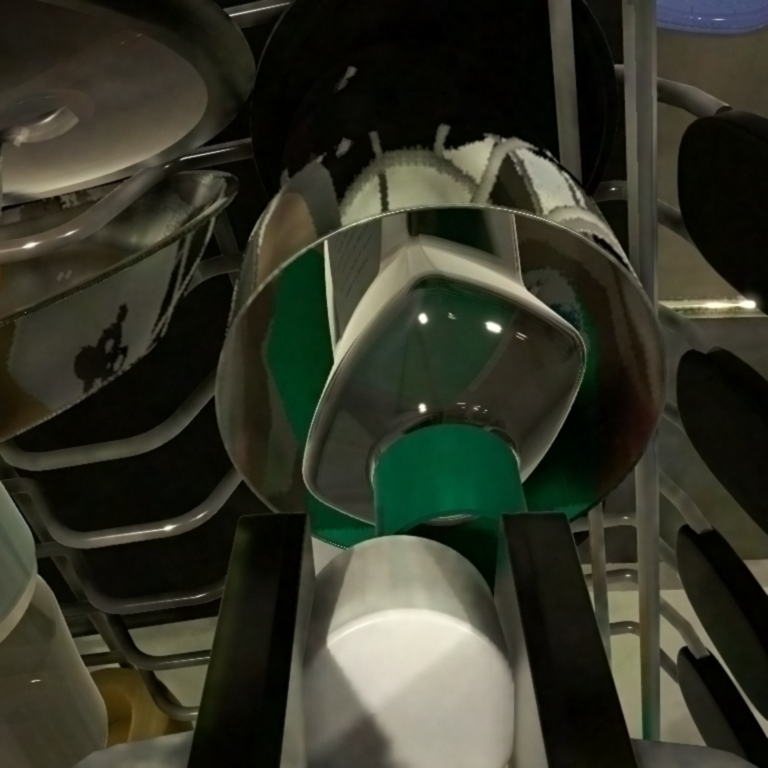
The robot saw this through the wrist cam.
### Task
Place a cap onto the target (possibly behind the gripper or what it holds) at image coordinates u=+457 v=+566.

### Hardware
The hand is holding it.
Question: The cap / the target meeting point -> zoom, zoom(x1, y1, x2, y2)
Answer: zoom(200, 328, 640, 768)
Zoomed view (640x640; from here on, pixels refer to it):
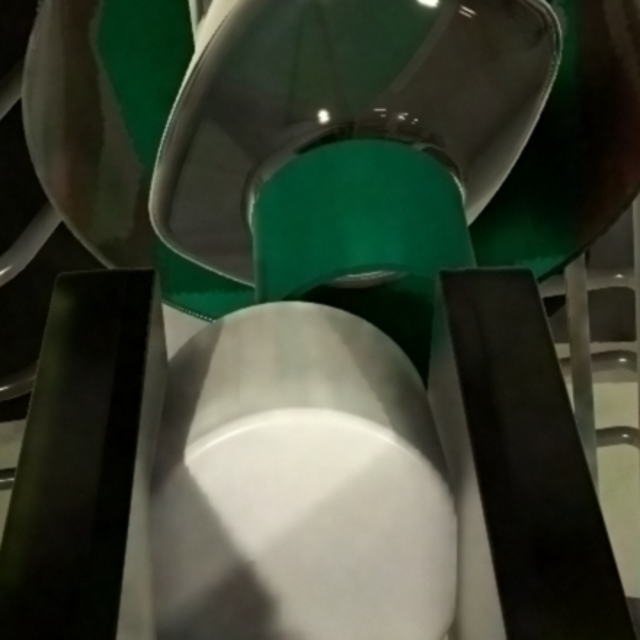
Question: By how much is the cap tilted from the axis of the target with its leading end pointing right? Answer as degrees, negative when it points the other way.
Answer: -2
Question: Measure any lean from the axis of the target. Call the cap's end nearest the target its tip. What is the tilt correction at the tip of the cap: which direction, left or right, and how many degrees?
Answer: Right, 2°
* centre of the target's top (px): (374, 347)
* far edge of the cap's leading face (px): (302, 563)
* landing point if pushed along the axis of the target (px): (284, 351)
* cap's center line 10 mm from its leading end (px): (294, 503)
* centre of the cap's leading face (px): (288, 435)
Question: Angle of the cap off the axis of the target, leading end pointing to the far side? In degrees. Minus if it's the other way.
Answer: 24
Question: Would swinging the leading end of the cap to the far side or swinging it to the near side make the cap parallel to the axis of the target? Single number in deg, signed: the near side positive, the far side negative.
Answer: 24
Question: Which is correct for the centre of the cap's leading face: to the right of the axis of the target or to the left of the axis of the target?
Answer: left
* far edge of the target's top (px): (378, 421)
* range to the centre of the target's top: 11.3 cm
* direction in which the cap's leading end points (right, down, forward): [-0.03, -0.23, 0.97]
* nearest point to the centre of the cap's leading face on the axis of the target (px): (384, 430)
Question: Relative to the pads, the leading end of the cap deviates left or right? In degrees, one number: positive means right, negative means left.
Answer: -1
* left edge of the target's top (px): (256, 356)
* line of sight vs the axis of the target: 49 degrees
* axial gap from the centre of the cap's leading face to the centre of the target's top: 8.7 mm
